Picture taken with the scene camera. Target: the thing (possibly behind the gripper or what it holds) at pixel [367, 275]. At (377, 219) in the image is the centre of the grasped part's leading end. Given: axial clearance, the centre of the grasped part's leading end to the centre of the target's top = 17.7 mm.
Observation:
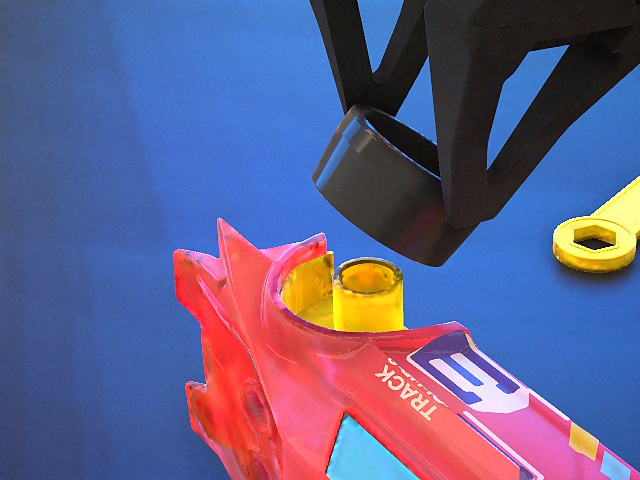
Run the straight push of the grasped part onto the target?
Not yet. Swing the grasped part's top 35° left and 15° to the near side, pivoting on its bottom. Shift the grasped part 3.1 mm left and 1.5 mm to the near side. Then slide it straight on.

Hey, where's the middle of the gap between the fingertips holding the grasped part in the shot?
(418, 171)

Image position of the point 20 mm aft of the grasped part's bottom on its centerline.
(418, 160)

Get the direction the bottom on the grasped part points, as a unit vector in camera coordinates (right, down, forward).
[-0.55, 0.80, 0.26]

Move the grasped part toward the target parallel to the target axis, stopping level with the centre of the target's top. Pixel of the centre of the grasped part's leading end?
(378, 272)
